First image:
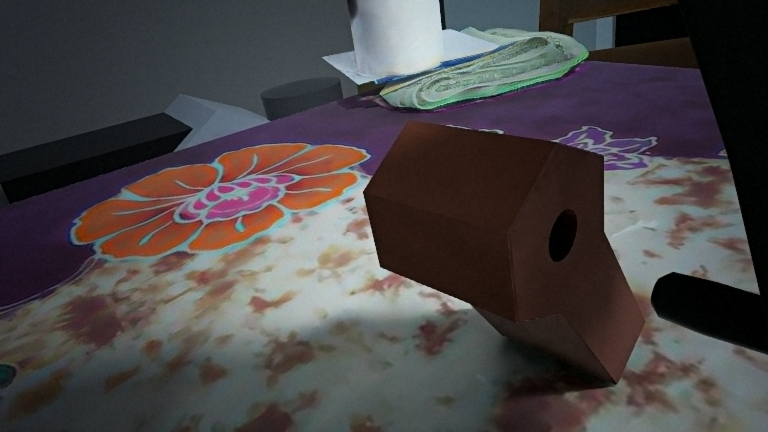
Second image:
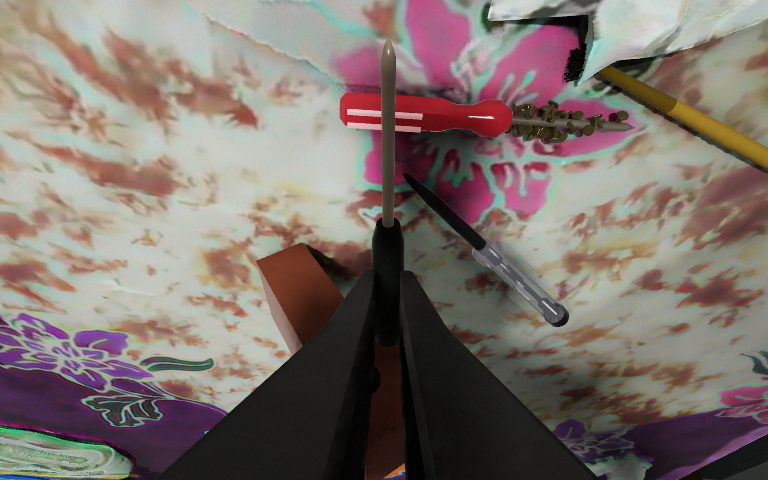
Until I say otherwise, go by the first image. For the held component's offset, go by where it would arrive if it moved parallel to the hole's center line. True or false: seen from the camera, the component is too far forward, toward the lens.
True

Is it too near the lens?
Yes

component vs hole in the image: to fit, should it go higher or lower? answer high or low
high

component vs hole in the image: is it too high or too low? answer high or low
low
